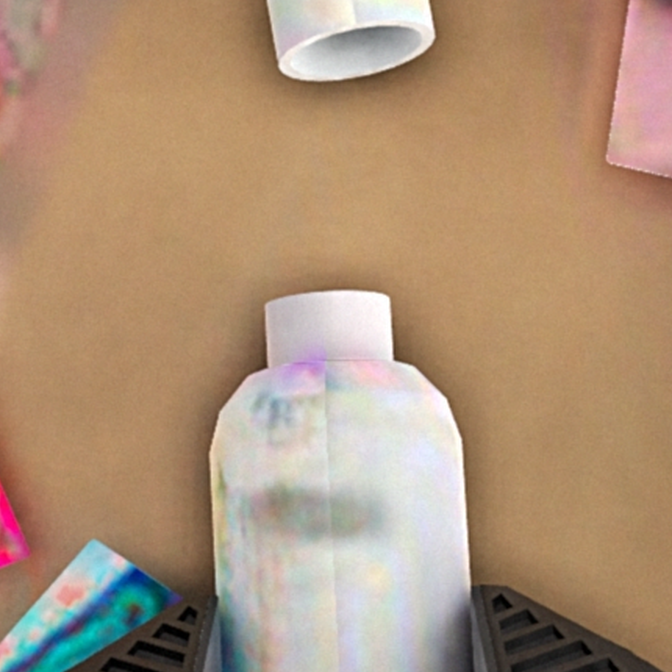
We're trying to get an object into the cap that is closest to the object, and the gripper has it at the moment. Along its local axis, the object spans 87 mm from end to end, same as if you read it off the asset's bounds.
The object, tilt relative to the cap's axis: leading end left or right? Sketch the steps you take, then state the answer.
Leading end at (327,302)
30 mm back along its center line: (340,543)
If it were straight, that would be at (368,540)
The difference has a component of 28.7 px left
At about 8.14 px/mm, that's 28.7 / 8.14 = 3.5 mm
Its tail end leans asin(3.5 / 30) = 7° that way, so its leading end points right
=> right
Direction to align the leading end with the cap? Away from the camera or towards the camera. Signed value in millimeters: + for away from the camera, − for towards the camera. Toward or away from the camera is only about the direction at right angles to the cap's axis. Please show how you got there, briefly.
Leading end at (327,302), cap at (356,51)
Gap along the axis ≈ 30.5 mm
Pushed straight in, it lands at (285,69)
Its miss has a component of 3.3 px away from the camera
Scale that way ≈ 2.6 px/mm
Offset = 3.3 / 2.6 = 1.3 mm
=> -1.3
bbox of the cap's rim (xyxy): [291, 25, 422, 76]
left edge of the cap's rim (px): (290,64)
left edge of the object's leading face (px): (265,307)
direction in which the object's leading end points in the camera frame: [-0.05, -0.99, 0.10]
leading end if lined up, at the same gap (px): (399,287)
